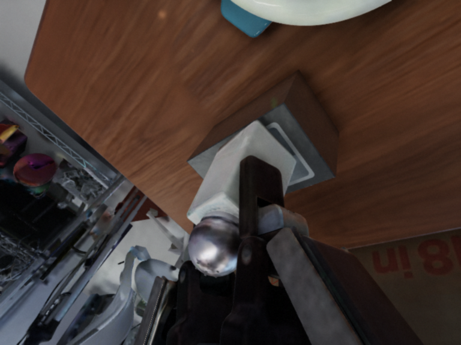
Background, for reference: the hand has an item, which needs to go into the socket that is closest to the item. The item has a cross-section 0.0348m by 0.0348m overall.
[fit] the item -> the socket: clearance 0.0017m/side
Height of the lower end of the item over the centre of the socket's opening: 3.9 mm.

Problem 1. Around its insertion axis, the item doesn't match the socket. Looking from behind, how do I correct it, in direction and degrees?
Clockwise by 6°
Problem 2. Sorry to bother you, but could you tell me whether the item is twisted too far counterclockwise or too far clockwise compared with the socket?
Counterclockwise
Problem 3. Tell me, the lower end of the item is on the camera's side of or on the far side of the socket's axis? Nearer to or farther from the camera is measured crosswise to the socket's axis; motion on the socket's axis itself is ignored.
camera's side
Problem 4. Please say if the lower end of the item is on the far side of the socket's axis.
no
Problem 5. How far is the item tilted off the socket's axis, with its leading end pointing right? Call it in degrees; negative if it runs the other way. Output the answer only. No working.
-1
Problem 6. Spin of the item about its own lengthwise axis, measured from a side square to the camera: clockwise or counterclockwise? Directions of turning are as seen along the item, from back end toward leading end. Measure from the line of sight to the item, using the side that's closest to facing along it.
clockwise
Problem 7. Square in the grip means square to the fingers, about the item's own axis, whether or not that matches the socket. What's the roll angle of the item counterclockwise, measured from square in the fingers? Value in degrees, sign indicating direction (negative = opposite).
-1
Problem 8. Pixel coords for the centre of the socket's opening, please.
(267, 163)
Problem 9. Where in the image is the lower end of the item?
(257, 153)
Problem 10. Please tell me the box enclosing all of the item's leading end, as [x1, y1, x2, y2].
[219, 117, 298, 182]
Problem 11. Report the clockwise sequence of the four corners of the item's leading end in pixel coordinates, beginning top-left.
(219, 147), (258, 117), (298, 160), (256, 182)
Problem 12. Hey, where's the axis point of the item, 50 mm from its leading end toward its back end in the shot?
(230, 215)
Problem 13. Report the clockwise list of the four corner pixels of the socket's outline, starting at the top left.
(227, 152), (274, 126), (310, 174), (261, 192)
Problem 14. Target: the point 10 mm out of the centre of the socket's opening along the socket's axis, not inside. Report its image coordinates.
(263, 172)
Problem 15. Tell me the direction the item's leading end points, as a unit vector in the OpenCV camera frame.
[0.32, -0.63, 0.71]
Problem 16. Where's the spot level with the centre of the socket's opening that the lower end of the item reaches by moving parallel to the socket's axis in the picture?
(258, 149)
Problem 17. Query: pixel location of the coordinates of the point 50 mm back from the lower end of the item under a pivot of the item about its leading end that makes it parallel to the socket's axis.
(228, 213)
